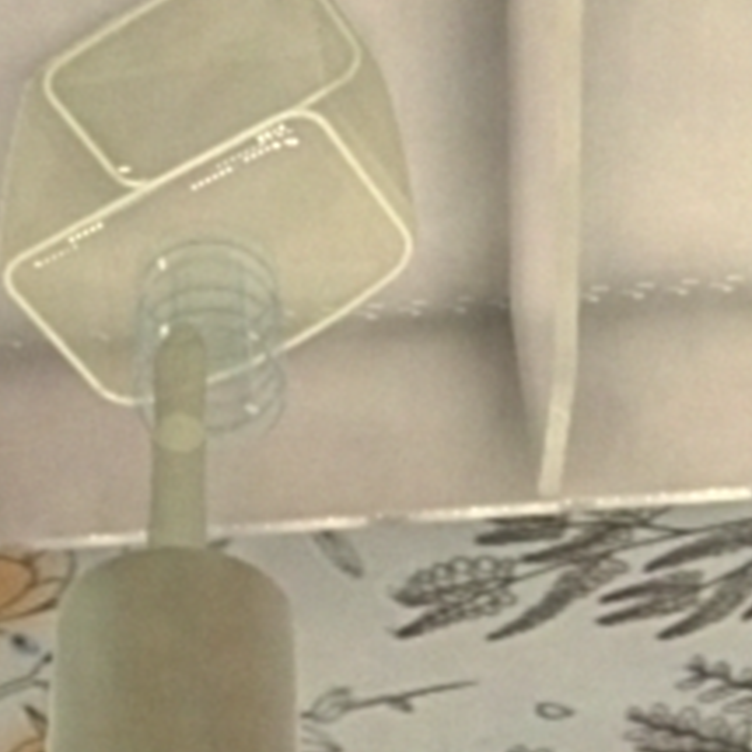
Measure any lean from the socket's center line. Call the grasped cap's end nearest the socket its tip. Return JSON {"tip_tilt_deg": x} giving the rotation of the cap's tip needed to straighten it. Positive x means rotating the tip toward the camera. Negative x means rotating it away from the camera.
{"tip_tilt_deg": -4}
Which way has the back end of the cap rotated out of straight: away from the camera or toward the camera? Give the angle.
Away from the camera, 4°
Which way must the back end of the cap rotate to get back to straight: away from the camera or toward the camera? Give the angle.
Toward the camera, 4°
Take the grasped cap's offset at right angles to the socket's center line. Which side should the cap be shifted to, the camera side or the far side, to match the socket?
The far side, 7.3 mm.
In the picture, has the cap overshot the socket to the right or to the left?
It has overshot to the left.
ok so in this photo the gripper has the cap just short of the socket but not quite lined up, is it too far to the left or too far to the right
too far to the left
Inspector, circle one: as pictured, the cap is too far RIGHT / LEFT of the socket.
Left
